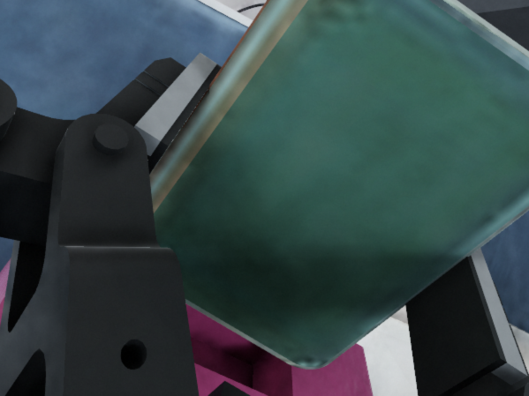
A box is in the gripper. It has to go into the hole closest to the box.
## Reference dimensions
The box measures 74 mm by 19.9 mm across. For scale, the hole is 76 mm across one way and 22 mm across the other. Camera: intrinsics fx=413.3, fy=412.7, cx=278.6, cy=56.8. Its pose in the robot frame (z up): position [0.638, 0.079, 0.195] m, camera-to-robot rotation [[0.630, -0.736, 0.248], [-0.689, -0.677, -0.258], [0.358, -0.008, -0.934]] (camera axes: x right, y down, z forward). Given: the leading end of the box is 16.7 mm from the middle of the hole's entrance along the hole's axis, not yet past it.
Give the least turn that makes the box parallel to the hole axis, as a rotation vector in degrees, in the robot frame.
[3, 4, -6]
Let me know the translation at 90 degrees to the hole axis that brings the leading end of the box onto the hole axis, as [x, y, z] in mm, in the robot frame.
[0.3, -7.2, 1.1]
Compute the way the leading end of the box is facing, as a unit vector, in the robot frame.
[-0.80, -0.23, -0.56]
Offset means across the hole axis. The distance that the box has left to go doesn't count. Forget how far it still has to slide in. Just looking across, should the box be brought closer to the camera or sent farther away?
farther away
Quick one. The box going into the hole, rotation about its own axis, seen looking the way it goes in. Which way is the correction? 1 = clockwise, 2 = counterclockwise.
2
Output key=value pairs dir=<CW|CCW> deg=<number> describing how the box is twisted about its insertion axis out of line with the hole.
dir=CW deg=9
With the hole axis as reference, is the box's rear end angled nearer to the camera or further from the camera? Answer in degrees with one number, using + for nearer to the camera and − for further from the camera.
7
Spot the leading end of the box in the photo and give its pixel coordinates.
(216, 287)
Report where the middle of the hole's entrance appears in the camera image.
(203, 327)
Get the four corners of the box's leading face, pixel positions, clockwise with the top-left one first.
(141, 210), (305, 310), (299, 372), (109, 260)
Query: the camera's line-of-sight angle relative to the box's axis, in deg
40°
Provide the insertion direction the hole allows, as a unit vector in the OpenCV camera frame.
[-0.64, 0.70, 0.30]
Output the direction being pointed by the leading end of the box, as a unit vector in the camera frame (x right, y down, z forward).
[-0.55, 0.74, 0.39]
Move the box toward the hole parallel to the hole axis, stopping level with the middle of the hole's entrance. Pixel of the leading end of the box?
(185, 315)
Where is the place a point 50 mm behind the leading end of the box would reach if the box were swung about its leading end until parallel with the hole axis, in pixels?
(325, 190)
